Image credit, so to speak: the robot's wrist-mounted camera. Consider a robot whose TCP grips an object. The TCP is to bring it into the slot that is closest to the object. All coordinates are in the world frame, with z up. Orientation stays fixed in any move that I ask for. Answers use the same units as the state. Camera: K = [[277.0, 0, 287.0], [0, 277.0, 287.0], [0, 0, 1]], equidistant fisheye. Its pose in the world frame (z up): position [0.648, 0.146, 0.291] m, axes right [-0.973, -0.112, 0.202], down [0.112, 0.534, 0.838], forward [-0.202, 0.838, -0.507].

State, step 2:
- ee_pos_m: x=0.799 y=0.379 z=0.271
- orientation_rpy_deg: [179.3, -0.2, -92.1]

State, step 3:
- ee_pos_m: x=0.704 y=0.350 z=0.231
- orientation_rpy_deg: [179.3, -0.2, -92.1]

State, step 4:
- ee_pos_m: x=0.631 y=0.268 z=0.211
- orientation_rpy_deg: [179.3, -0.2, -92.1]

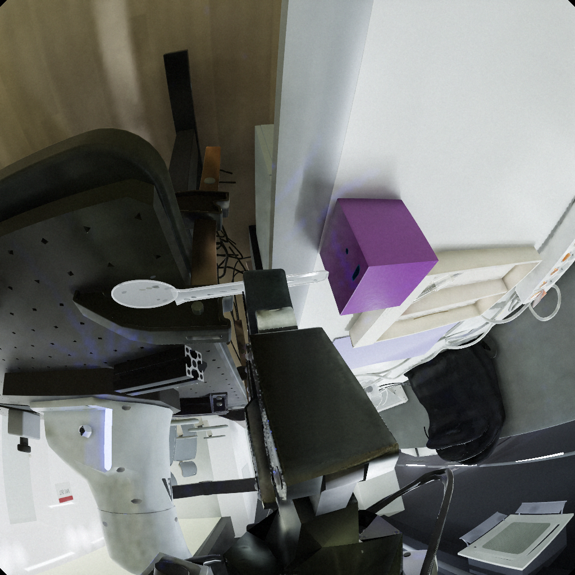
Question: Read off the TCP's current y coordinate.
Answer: 0.268
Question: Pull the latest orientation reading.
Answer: [179.3, -0.2, -92.1]
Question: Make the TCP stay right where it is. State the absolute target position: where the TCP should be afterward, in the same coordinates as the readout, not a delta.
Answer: x=0.631 y=0.268 z=0.211
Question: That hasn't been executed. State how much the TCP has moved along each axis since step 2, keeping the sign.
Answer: x=-0.168 y=-0.111 z=-0.060
